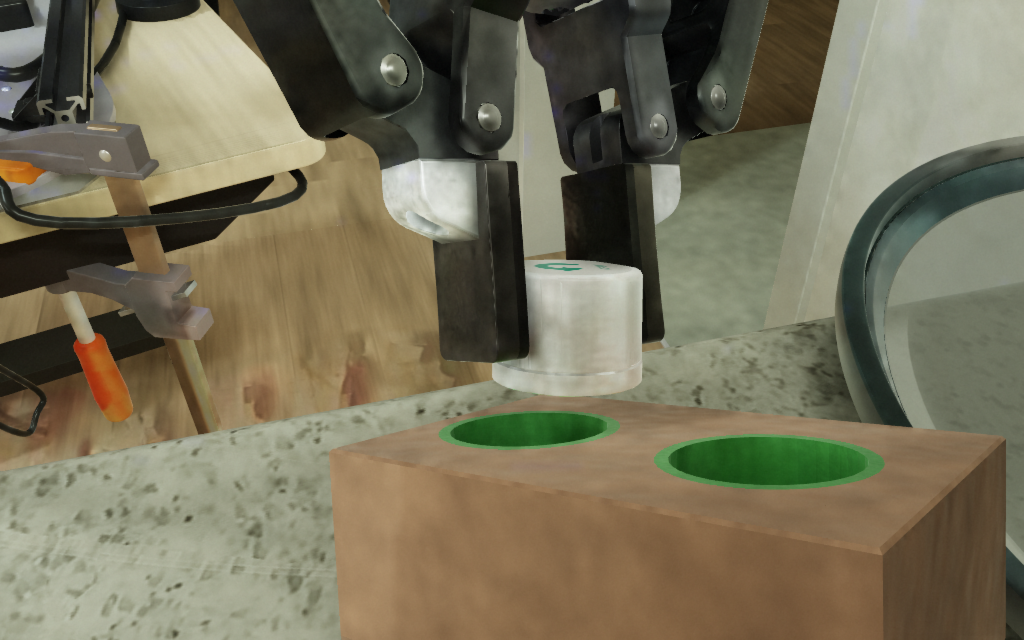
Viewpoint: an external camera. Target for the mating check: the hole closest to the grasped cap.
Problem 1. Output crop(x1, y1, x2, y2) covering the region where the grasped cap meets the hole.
crop(440, 90, 830, 480)
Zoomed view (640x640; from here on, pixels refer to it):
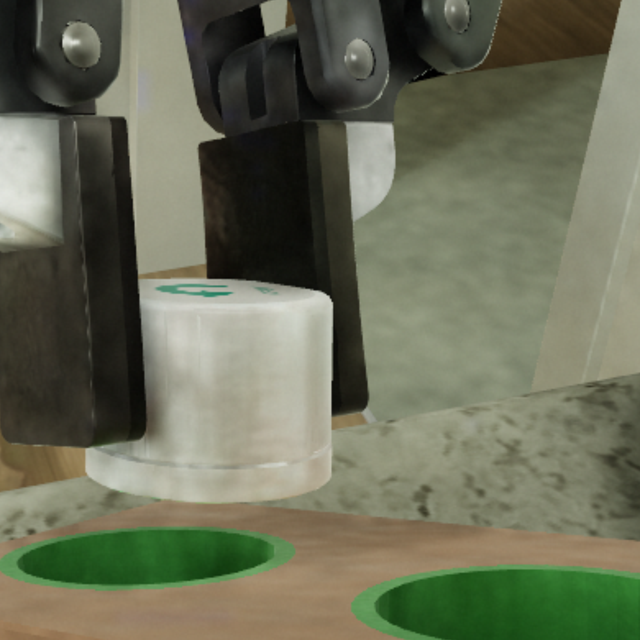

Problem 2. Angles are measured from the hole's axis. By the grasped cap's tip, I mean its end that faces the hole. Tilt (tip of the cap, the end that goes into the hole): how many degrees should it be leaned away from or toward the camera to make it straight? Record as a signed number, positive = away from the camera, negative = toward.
-5°

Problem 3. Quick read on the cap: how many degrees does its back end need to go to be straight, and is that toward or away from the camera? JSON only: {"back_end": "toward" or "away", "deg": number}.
{"back_end": "away", "deg": 5}

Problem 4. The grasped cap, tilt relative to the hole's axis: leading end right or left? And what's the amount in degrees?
4 deg left

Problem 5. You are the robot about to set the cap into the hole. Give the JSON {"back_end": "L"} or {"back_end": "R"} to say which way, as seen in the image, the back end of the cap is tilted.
{"back_end": "R"}

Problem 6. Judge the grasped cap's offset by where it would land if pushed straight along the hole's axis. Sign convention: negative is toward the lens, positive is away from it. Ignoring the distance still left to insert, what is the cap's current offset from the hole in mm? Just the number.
3

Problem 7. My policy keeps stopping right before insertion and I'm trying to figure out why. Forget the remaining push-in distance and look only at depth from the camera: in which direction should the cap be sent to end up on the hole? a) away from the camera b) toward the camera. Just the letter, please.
b

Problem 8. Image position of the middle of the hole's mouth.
[146, 555]

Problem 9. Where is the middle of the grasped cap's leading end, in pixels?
[208, 471]

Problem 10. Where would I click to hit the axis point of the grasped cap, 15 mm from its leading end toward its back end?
[211, 354]

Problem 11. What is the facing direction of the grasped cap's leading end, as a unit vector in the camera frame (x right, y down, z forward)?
[-0.02, 0.98, 0.18]

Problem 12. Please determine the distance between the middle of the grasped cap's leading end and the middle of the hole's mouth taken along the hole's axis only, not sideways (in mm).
10

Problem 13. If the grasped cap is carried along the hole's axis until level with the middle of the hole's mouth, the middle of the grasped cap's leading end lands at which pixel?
[211, 546]

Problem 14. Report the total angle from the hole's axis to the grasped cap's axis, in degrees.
7
